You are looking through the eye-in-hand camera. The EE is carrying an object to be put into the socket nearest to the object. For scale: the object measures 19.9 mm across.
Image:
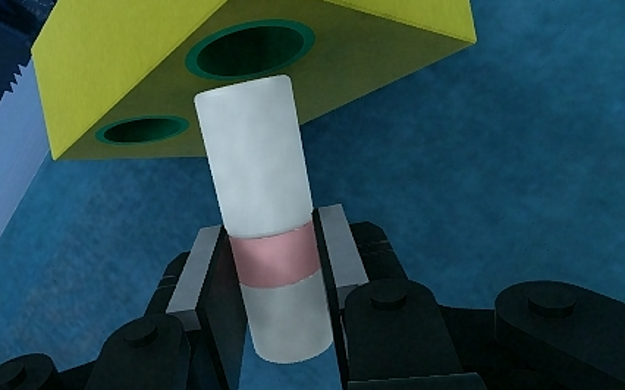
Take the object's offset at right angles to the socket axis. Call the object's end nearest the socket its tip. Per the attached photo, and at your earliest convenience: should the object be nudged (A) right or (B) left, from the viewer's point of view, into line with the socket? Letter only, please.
A
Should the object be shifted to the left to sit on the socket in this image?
No
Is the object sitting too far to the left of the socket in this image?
Yes
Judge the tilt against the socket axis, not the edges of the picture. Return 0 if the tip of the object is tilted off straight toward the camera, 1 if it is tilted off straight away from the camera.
0
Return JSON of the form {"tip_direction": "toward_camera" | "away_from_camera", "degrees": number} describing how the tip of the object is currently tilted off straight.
{"tip_direction": "toward_camera", "degrees": 17}
